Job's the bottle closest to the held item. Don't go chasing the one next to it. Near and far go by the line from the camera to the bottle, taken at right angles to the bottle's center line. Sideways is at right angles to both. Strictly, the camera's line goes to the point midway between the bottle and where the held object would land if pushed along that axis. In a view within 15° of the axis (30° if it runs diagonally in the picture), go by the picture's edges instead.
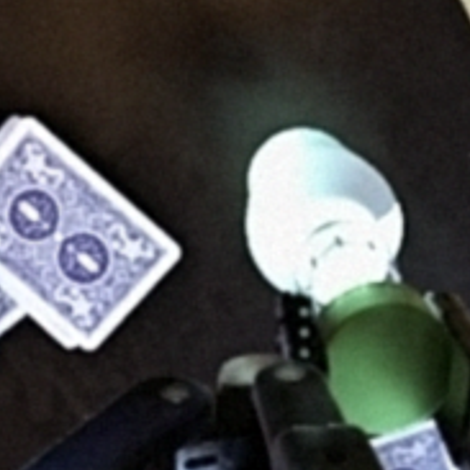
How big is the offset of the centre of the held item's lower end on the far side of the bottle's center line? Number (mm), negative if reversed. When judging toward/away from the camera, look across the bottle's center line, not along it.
4.2
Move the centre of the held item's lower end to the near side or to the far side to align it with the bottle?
Near side
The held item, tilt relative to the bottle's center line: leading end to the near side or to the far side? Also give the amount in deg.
0°
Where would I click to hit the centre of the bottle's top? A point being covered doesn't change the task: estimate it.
(354, 290)
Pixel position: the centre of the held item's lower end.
(374, 342)
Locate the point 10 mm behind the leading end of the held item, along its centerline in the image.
(382, 361)
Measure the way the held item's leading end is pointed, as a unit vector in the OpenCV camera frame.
[0.03, -0.29, 0.96]
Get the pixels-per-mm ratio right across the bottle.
4.3
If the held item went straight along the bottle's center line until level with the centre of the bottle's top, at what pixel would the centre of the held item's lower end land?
(358, 306)
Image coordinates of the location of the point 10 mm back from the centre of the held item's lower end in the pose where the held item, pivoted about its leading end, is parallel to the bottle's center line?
(382, 361)
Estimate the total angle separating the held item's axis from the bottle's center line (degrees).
0°
